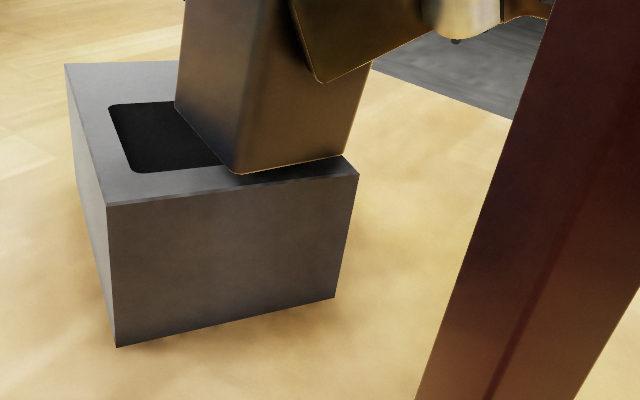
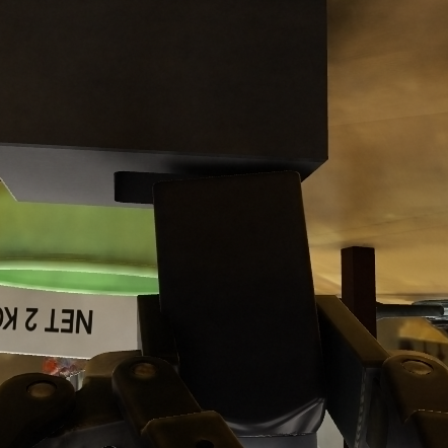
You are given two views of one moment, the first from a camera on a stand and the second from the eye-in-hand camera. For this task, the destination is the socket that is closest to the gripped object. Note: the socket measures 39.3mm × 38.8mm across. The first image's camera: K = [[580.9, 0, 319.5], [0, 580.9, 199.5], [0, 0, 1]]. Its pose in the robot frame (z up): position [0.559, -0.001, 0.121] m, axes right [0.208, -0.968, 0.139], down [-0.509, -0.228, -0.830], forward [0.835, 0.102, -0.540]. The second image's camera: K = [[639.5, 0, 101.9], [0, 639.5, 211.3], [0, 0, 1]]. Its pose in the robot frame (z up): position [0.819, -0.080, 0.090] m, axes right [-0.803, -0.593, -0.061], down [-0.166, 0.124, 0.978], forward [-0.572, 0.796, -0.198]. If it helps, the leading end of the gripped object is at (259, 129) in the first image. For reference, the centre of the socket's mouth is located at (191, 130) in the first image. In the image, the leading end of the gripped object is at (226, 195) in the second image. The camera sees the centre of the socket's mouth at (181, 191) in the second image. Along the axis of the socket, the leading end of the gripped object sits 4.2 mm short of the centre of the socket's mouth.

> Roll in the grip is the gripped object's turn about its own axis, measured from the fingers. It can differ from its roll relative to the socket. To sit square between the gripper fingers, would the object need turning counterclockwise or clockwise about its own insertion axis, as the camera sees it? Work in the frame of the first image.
Clockwise
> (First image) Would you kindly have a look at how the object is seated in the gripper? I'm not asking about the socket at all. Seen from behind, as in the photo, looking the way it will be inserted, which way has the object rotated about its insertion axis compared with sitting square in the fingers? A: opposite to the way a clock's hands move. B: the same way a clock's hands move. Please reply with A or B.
A
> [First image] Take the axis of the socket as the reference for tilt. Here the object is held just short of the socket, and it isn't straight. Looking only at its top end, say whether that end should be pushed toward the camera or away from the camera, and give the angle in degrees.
Away from the camera, 3°
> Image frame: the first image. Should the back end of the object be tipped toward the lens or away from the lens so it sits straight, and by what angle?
Away from the lens, 3°
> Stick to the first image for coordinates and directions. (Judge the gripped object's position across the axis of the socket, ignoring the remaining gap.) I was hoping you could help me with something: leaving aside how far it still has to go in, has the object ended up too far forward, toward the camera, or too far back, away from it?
forward
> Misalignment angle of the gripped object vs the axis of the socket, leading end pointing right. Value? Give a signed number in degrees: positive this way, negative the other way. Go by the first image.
-5
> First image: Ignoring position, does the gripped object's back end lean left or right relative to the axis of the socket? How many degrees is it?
right, 5 deg
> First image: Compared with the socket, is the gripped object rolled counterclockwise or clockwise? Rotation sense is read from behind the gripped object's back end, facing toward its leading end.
counterclockwise
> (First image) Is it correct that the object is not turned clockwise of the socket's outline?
Yes
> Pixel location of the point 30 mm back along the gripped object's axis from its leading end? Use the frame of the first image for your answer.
(280, 23)
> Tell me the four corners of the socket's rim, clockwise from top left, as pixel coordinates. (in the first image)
(106, 104), (235, 97), (282, 158), (132, 174)
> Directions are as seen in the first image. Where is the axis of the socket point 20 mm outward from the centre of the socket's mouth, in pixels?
(192, 61)
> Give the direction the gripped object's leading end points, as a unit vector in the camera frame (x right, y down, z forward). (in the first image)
[-0.23, 0.79, 0.57]
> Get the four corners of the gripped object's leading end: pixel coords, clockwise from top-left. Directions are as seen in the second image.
(150, 180), (300, 168), (290, 207), (167, 216)
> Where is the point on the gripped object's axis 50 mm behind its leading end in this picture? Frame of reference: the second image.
(239, 390)
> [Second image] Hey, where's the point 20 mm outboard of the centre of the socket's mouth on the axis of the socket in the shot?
(178, 259)
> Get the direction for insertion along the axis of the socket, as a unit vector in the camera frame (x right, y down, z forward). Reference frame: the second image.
[0.06, -0.98, 0.20]
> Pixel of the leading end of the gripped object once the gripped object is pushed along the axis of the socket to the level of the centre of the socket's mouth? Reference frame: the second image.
(226, 180)
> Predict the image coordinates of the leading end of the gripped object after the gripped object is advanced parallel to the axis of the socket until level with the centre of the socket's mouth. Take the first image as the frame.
(257, 143)
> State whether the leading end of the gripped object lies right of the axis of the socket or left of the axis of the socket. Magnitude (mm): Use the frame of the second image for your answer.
right, 12.3 mm
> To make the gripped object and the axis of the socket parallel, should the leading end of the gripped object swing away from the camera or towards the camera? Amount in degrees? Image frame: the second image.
towards, 3 deg
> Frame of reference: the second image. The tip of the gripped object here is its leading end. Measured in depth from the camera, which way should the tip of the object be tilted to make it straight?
Toward the camera
